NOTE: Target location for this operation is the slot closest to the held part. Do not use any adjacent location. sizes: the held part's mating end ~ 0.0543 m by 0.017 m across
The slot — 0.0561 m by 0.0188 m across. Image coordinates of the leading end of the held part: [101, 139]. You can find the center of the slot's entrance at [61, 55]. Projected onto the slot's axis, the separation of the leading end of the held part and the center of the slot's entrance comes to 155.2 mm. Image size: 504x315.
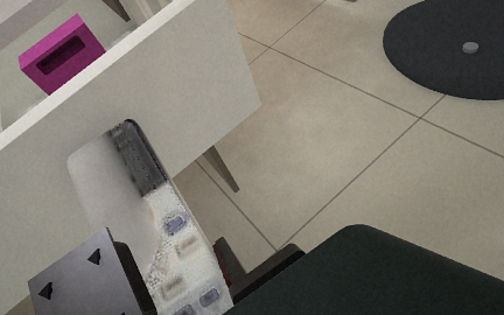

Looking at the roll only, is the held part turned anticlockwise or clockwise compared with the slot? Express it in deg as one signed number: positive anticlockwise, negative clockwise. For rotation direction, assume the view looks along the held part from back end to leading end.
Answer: -2
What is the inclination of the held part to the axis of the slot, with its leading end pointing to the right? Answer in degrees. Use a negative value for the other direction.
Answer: -1
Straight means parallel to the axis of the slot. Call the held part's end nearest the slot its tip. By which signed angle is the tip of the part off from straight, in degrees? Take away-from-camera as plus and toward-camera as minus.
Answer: -18°
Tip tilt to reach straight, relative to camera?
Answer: 18° away from the camera.
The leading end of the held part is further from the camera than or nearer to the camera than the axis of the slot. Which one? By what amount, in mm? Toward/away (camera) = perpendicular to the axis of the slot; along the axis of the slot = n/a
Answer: 9.6 mm nearer
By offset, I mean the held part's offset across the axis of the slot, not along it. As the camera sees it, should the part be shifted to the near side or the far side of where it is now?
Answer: the far side
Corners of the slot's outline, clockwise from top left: [34, 65], [76, 34], [86, 46], [46, 76]
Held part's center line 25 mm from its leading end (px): [116, 170]
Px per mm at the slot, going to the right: 0.9
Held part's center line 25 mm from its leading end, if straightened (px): [113, 164]
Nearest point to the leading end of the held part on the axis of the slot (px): [103, 149]
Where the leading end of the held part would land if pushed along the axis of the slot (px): [59, 47]
